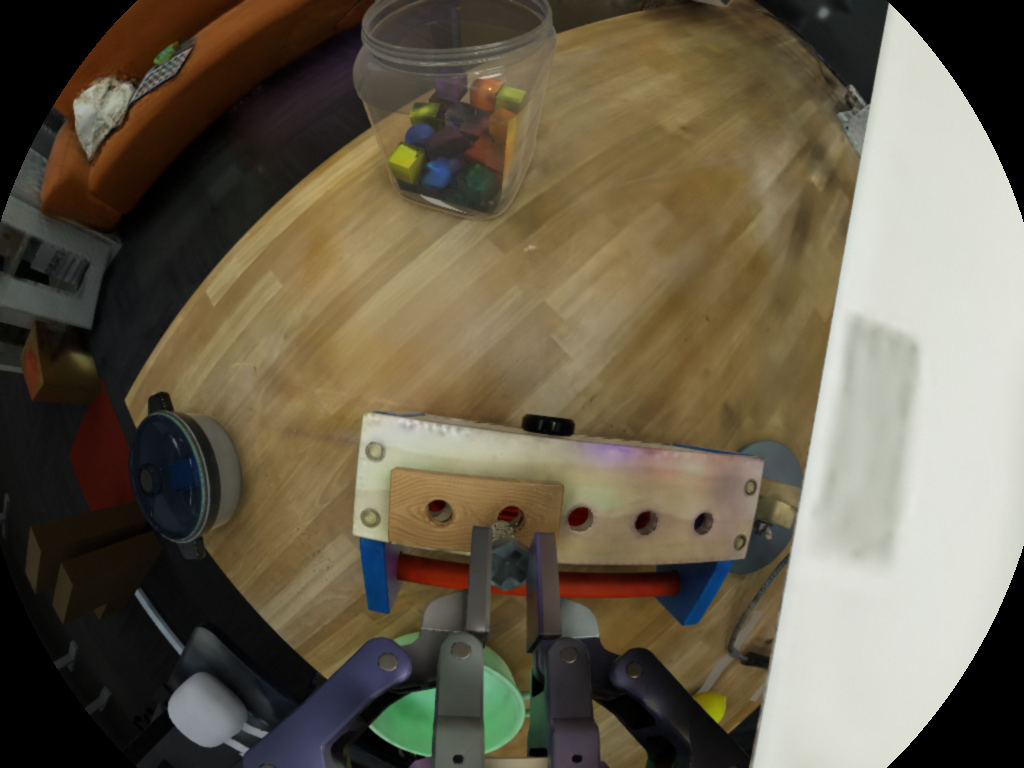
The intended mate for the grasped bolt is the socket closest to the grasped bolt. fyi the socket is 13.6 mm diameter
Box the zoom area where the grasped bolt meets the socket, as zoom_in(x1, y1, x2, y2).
zoom_in(440, 470, 540, 570)
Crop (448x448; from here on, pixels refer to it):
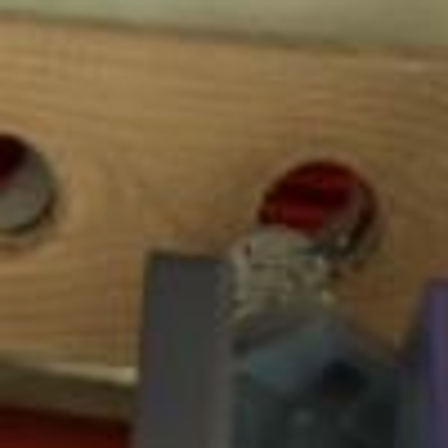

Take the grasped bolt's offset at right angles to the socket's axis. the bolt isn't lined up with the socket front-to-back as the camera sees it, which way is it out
back, away from the camera

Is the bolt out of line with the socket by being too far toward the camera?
No

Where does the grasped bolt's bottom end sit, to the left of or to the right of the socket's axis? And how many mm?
6 mm left
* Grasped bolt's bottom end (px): (271, 257)
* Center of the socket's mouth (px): (320, 220)
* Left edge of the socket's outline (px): (260, 231)
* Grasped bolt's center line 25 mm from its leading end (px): (285, 334)
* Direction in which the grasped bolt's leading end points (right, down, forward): [-0.08, 0.08, 0.99]
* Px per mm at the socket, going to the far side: 8.3
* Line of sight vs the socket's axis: 17°
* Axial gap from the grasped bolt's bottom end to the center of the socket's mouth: 5 mm
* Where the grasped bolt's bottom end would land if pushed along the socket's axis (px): (269, 243)
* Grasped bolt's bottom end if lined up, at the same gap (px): (324, 234)
